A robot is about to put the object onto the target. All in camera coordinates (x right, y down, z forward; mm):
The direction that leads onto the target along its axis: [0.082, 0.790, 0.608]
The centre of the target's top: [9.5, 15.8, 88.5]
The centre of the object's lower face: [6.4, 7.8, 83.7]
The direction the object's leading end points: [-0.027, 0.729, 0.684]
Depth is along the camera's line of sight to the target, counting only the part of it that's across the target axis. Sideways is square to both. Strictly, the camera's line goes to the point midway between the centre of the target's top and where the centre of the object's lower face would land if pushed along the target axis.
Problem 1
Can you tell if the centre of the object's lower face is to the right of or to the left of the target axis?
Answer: Left
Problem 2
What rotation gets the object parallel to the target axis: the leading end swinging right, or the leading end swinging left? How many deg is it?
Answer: Right, 6 deg
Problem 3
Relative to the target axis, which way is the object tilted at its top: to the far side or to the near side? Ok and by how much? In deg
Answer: Near side, 5 deg
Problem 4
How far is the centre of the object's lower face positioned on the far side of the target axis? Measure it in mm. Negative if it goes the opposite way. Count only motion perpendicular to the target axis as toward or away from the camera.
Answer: 1.0
